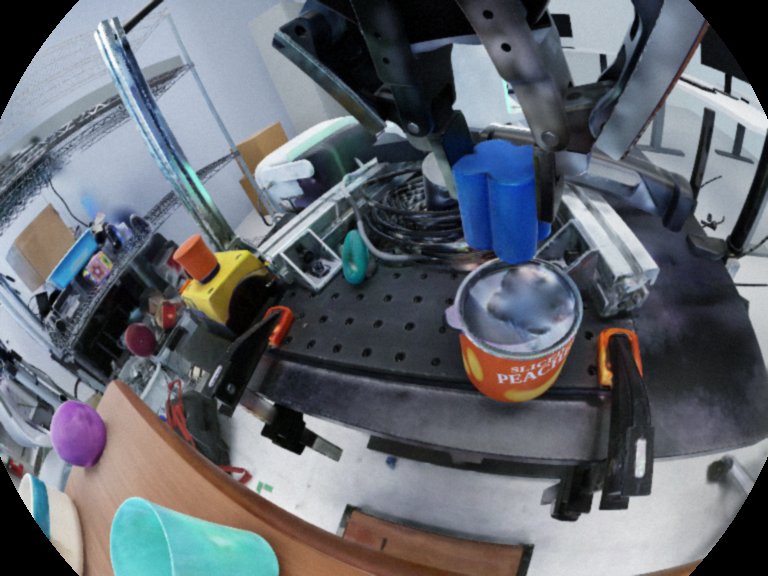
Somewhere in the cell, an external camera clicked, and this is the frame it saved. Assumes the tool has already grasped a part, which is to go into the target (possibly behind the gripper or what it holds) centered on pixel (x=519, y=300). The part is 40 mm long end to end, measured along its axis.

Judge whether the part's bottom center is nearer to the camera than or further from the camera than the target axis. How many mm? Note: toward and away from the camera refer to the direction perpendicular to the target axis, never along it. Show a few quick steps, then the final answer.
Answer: Bottom at (508, 232), target at (519, 300)
Gap along the axis ≈ 22.6 mm
Pushed straight in, it lands at (508, 266)
Its miss has a component of 33.2 px further from the camera
Scale that way ≈ 1.44 px/mm
Offset = 33.2 / 1.44 = 23.1 mm
Final answer: further, 23.1 mm

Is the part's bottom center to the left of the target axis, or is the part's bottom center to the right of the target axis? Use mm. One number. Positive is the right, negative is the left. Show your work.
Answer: Bottom at (508, 232), target at (519, 300)
Gap along the axis ≈ 22.6 mm
Pushed straight in, it lands at (508, 266)
Its miss has a component of 12.6 px to the left
Scale that way ≈ 1.9 px/mm
Offset = 12.6 / 1.9 = 6.6 mm
Final answer: -6.6
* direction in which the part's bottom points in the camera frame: [0.31, 0.64, 0.70]
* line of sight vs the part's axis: 50 deg
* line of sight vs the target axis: 39 deg
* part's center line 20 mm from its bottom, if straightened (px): (507, 197)
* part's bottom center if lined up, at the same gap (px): (521, 266)
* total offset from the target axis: 23.9 mm
